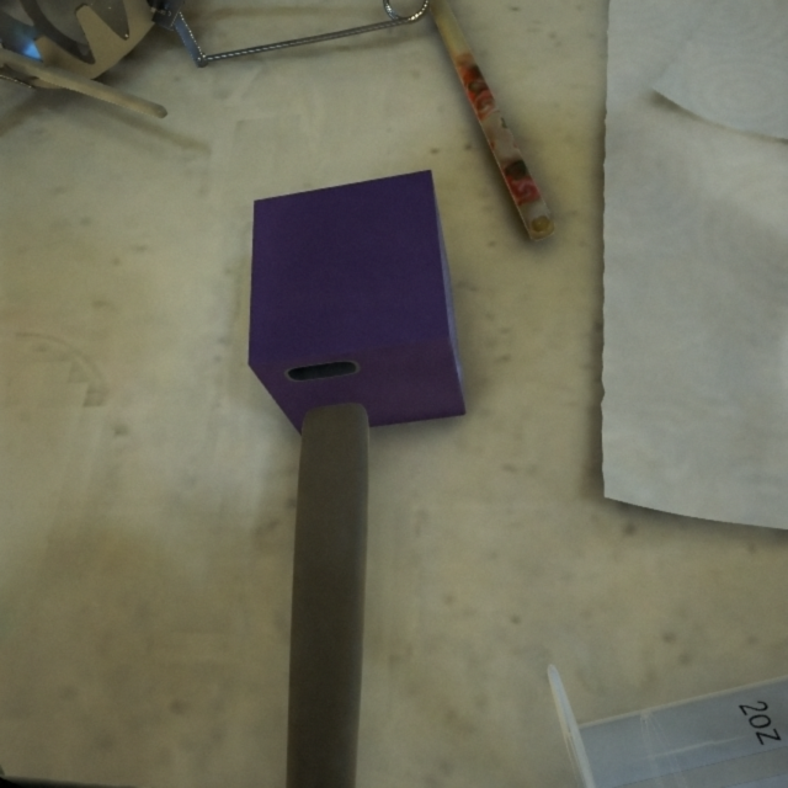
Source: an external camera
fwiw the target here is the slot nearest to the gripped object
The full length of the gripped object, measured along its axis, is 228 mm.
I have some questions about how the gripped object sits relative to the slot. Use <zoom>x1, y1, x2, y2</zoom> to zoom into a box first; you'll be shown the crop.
<zoom>160, 270, 530, 640</zoom>
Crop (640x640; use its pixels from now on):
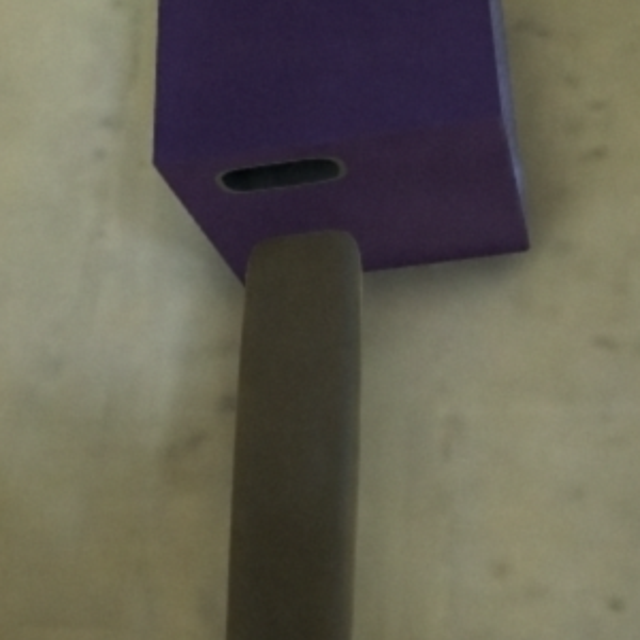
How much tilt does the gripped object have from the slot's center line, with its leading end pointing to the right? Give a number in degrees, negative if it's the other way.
3.2
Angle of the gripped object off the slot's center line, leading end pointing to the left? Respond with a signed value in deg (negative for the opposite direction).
-3.2
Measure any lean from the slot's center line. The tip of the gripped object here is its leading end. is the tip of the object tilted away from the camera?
yes
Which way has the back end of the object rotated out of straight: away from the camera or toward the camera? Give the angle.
Toward the camera, 11.0°
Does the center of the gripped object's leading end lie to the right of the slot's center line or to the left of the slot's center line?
Right
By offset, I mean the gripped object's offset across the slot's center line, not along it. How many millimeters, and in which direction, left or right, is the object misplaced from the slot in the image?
3.0 mm, right
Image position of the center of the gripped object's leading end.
(305,238)
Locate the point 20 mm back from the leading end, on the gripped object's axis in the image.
(299,372)
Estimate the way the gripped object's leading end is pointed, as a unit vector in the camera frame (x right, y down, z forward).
[-0.02, -0.78, 0.62]
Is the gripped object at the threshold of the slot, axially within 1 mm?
No
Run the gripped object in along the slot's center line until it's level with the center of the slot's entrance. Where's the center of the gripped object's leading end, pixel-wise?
(303,170)
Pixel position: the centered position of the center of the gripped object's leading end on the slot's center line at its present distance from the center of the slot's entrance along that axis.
(282,242)
